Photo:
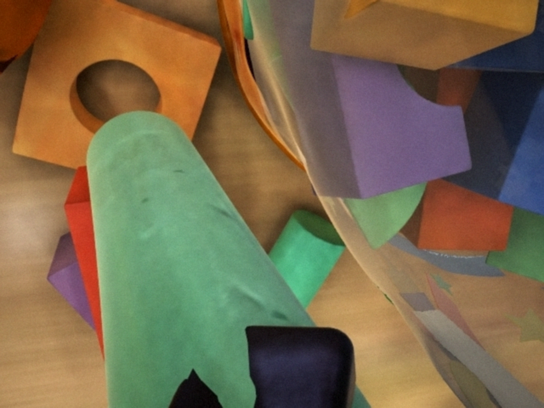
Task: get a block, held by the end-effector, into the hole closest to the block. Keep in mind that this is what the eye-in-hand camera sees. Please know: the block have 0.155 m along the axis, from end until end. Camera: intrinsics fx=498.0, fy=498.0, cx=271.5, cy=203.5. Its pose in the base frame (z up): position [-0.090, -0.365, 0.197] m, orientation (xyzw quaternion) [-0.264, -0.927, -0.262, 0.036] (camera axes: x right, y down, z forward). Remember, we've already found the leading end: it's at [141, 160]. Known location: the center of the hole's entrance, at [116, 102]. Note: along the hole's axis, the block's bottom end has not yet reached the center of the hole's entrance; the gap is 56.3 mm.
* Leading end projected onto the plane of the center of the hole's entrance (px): [143, 112]
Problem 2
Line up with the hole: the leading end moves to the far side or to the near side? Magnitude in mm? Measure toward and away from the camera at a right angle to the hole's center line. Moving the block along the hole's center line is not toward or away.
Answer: Near side, 2 mm
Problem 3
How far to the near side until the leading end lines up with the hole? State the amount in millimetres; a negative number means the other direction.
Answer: 2
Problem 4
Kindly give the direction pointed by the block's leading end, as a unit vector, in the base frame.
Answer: [0.15, -0.04, -0.99]
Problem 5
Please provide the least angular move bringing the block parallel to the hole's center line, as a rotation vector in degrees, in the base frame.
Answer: [3, 9, 0]
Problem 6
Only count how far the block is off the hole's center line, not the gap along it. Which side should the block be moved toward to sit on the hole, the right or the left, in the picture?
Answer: left
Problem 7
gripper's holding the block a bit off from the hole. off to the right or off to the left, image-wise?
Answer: to the right
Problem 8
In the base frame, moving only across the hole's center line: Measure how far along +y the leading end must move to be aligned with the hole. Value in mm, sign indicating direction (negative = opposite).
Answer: -10
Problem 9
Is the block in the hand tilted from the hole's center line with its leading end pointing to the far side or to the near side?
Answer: Far side
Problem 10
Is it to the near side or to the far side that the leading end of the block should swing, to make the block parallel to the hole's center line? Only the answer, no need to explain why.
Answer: Near side
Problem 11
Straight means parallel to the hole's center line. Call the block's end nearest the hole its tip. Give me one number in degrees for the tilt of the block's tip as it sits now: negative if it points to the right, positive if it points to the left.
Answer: +8°
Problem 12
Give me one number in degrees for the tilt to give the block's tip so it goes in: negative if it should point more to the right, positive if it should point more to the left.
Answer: -8°
